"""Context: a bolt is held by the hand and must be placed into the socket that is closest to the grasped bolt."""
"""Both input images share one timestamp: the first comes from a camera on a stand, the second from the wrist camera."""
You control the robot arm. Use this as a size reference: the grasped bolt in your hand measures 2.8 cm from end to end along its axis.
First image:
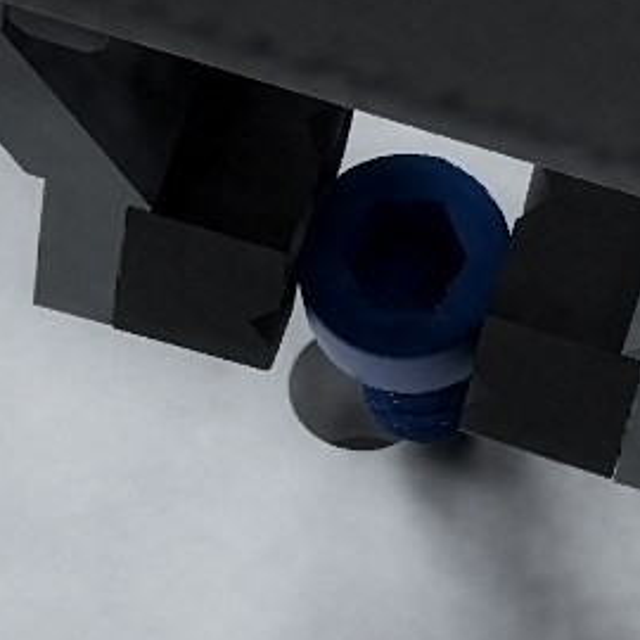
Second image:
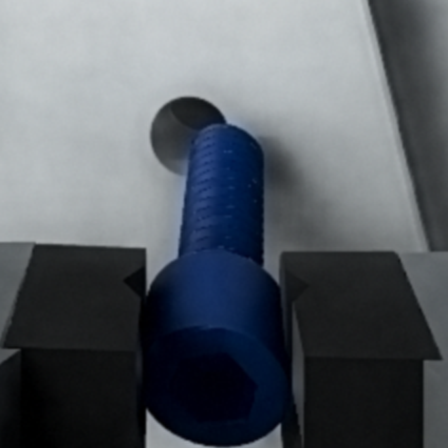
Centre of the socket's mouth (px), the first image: (362, 386)
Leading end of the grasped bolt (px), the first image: (427, 381)
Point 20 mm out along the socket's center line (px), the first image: (363, 216)
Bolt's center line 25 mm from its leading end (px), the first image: (406, 270)
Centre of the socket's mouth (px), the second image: (190, 138)
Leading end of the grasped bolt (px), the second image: (226, 153)
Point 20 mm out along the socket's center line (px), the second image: (169, 223)
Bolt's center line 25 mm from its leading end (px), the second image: (214, 353)
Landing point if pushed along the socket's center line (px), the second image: (228, 142)
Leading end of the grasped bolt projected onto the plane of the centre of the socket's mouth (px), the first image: (427, 405)
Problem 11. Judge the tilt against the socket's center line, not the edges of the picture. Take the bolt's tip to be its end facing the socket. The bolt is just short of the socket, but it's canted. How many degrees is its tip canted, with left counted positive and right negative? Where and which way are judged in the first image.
-3°
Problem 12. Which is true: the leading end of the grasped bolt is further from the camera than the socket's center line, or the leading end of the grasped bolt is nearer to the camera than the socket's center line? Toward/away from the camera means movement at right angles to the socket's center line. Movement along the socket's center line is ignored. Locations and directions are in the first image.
Nearer
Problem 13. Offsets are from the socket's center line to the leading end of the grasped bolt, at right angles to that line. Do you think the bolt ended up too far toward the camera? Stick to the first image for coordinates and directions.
Yes
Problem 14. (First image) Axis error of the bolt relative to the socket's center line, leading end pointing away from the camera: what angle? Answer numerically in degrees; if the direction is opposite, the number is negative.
+16
